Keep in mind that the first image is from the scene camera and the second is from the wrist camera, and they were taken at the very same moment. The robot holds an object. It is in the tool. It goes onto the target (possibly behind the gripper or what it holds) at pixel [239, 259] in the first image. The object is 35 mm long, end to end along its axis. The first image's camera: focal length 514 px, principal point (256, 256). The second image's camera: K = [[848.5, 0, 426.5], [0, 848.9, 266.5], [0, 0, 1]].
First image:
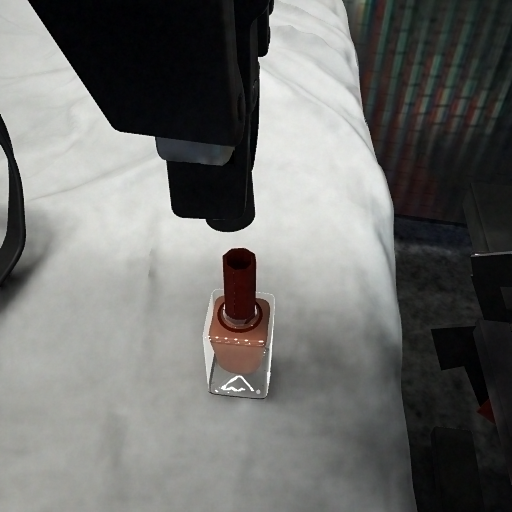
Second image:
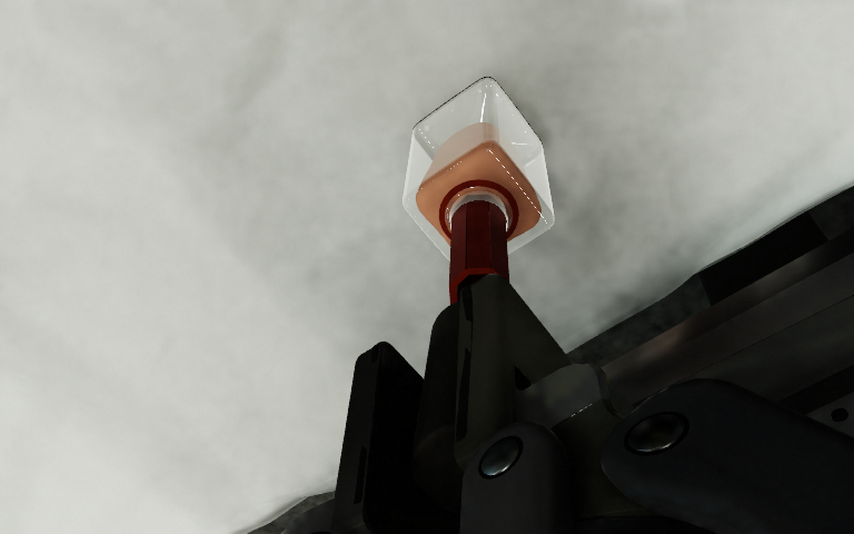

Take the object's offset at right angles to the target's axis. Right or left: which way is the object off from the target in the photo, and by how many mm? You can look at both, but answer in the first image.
Left, 2.8 mm
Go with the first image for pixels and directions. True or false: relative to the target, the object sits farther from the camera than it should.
True
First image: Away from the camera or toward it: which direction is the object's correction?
Toward the camera.
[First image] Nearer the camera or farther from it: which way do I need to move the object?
Nearer the camera.
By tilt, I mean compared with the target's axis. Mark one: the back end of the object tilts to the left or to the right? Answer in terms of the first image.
left
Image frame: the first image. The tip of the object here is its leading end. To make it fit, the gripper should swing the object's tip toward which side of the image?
Left
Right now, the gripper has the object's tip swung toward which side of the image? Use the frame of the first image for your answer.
Right
